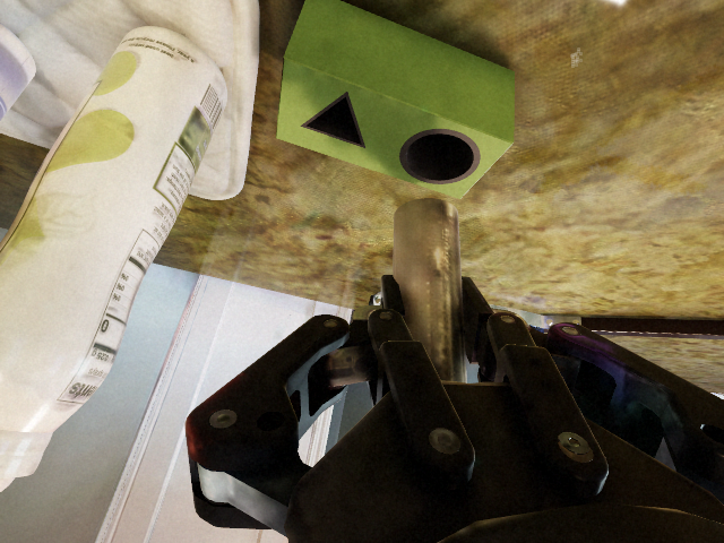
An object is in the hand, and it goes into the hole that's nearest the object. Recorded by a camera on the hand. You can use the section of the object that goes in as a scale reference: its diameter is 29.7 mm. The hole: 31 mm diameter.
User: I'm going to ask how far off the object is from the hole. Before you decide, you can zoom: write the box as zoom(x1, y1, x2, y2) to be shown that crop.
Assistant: zoom(280, 50, 680, 450)
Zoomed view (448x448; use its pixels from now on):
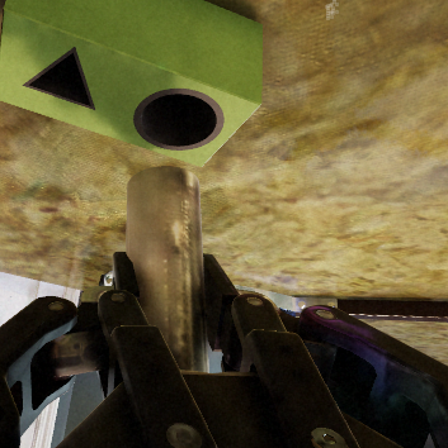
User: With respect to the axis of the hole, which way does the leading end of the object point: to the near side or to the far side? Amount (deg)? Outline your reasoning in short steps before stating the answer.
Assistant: If it were straight, the object would be seen about 56° from end-on
It's seen about 60° from end-on
Its tail end leans 60 - 56 = 4° to the far side, so its leading end points to the near side
Answer: 4° to the near side
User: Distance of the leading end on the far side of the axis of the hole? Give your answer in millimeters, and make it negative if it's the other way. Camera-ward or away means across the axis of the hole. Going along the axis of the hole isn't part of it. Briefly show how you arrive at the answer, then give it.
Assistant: Leading end at [162, 184], hole at [177, 122]
Gap along the axis ≈ 23.0 mm
Pushed straight in, it lands at [168, 141]
Its miss has a component of 19.6 px to the far side
Scale that way ≈ 1.58 px/mm
Offset = 19.6 / 1.58 = 12.4 mm
Answer: 12.4
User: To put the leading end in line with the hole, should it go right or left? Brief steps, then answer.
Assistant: Leading end at [162, 184], hole at [177, 122]
Gap along the axis ≈ 23.0 mm
Pushed straight in, it lands at [168, 141]
Its miss has a component of 7.3 px left
Scale that way ≈ 2.37 px/mm
Offset = 7.3 / 2.37 = 3.1 mm
Answer: Right
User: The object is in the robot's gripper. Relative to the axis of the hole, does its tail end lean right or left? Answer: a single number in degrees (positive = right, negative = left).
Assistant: 7
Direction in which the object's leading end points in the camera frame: [0.04, -0.93, 0.37]
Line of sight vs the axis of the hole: 48°
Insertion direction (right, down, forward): [0.17, -0.90, 0.41]
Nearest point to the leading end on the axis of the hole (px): [172, 167]
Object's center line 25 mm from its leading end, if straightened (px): [156, 237]
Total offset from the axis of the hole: 12.8 mm
